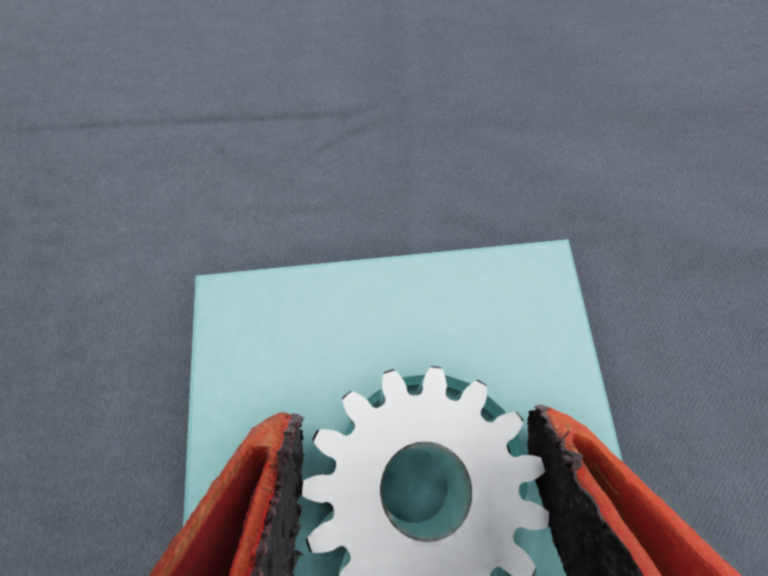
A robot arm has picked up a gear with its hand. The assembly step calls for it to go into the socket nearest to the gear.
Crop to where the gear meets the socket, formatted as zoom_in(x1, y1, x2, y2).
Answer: zoom_in(180, 196, 560, 576)
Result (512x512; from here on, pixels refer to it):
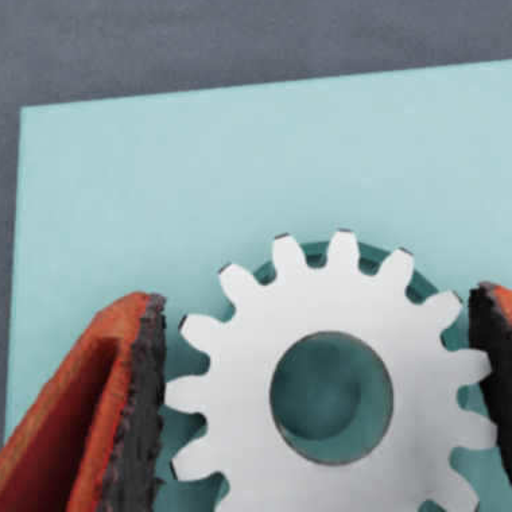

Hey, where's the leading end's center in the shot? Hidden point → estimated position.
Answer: (314, 389)

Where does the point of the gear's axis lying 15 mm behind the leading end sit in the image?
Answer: (323, 392)

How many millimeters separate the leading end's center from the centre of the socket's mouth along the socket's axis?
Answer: Hard to tell from nearly end-on: roughly 0 to 13 mm. A look from the side would help.

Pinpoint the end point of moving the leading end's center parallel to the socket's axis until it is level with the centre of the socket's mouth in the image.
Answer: (314, 388)

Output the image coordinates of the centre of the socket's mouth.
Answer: (339, 366)

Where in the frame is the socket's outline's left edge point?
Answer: (212, 366)

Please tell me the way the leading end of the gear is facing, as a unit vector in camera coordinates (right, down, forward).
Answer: [-0.03, 0.35, 0.94]

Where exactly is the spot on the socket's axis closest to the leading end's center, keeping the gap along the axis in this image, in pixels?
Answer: (340, 366)

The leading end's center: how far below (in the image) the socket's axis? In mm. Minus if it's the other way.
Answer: +3.4

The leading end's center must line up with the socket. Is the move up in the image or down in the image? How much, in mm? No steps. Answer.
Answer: 3.4 mm up

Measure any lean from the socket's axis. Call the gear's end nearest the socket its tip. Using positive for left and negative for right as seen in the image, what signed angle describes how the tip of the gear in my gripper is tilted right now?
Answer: 3.8°
